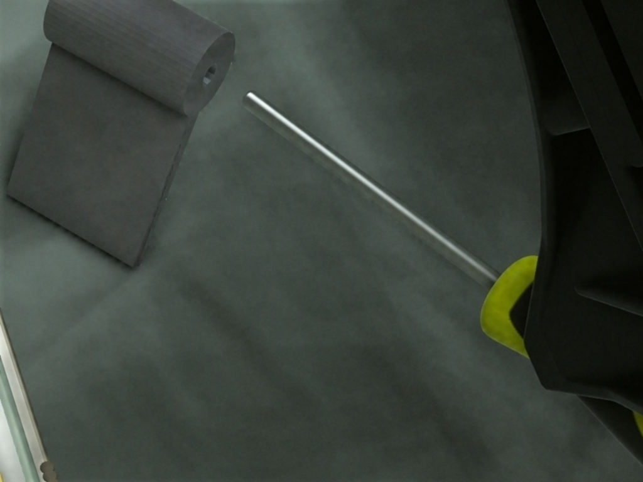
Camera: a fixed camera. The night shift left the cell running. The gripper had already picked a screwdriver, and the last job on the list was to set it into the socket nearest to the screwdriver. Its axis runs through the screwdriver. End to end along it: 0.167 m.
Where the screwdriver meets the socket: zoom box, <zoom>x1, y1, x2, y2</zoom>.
<zoom>130, 30, 340, 240</zoom>
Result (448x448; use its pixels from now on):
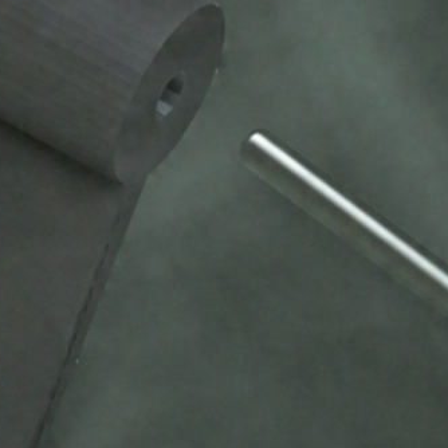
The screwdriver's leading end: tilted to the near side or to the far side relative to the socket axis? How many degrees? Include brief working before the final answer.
If it were straight, the screwdriver would be seen about 73° from end-on
It's seen about 63° from end-on
Its rear end leans 73 - 63 = 10° to the near side, so its leading end points to the far side
Final answer: 10° to the far side
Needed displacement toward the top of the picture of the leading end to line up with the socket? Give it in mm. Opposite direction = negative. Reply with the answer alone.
0.5
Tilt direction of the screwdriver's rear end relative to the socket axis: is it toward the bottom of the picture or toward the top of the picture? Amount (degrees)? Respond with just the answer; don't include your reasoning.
7° down
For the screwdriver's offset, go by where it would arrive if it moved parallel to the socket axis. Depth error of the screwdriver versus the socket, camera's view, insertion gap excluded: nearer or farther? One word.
farther
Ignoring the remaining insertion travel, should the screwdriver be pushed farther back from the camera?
No.
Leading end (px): (249,143)
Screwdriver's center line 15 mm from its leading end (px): (347,215)
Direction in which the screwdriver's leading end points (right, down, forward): [-0.74, -0.56, 0.37]
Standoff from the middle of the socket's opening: 7.1 mm
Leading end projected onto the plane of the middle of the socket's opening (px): (195,113)
